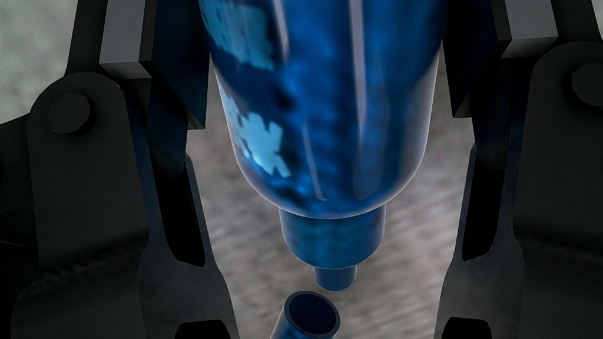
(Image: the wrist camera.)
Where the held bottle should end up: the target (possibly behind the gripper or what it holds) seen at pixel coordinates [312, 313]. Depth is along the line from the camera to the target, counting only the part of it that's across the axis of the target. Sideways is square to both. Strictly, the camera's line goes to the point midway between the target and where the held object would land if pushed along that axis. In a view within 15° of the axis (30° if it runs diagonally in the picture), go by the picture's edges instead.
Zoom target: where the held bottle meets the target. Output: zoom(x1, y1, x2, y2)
zoom(220, 109, 450, 339)
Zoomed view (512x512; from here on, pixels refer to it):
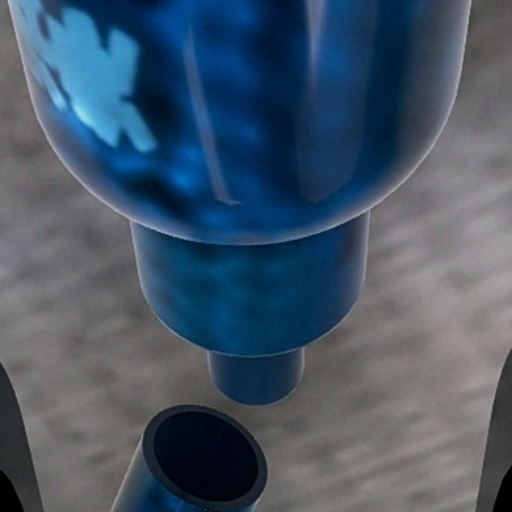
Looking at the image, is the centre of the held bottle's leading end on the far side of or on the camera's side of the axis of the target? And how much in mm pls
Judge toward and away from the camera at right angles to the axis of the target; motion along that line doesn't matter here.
far side, 2 mm
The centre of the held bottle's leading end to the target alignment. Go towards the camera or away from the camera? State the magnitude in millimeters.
towards, 2 mm
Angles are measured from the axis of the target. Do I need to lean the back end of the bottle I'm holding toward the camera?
No.
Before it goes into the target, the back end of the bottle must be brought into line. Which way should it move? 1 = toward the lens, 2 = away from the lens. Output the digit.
2
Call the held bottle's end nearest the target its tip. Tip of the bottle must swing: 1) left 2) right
1
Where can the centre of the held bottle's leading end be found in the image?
(256, 368)
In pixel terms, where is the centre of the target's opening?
(206, 454)
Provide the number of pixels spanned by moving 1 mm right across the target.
7.4
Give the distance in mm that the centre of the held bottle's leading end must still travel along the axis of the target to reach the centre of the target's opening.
16 mm
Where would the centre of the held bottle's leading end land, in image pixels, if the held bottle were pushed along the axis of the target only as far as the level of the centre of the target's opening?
(218, 446)
